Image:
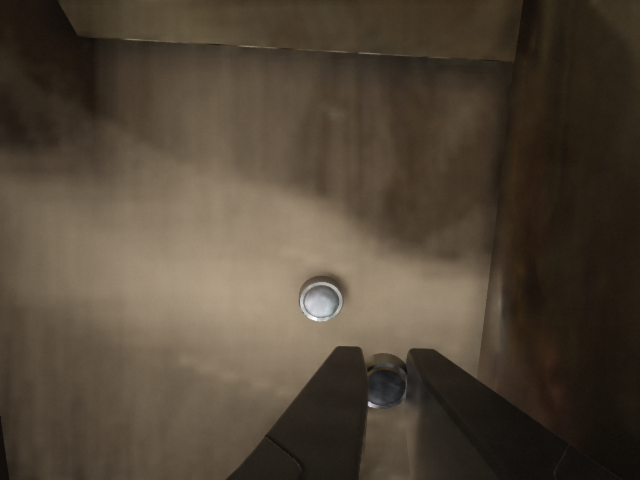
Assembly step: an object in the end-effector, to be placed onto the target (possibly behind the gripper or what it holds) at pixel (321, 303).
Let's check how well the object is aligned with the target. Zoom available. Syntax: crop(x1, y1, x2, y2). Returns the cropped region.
crop(240, 240, 480, 480)
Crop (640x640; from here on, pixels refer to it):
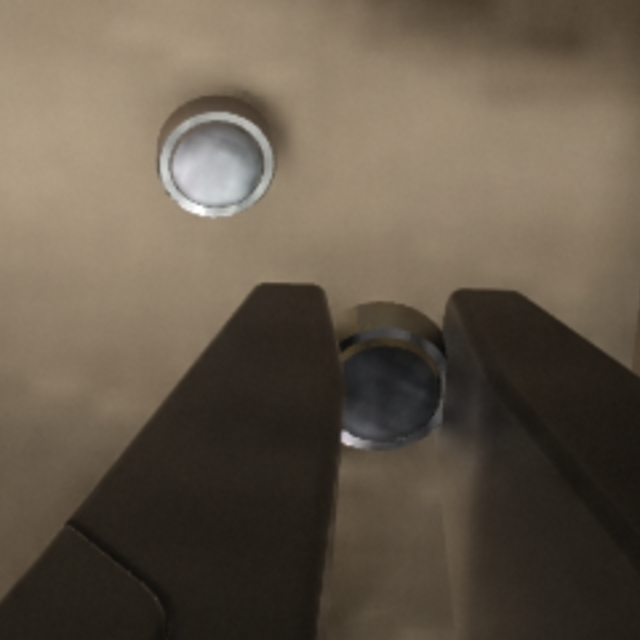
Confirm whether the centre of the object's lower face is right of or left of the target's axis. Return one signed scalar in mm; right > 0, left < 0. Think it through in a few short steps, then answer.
Leading end at (378, 363), target at (216, 168)
Gap along the axis ≈ 24.6 mm
Pushed straight on, it lands at (343, 189)
Its miss has a component of 123.1 px right
Scale that way ≈ 13.82 px/mm
Offset = 123.1 / 13.82 = 8.9 mm
=> 8.9
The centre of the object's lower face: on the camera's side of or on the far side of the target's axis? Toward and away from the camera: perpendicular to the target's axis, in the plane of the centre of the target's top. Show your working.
Leading end at (378, 363), target at (216, 168)
Gap along the axis ≈ 24.6 mm
Pushed straight on, it lands at (343, 189)
Its miss has a component of 36.3 px away from the camera
Scale that way ≈ 12.62 px/mm
Offset = 36.3 / 12.62 = 2.9 mm
=> far side
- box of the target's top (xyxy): [157, 113, 275, 222]
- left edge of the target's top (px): (157, 175)
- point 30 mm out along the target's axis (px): (226, 386)
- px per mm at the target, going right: 13.8
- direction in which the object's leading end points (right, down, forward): [-0.01, -0.33, 0.94]
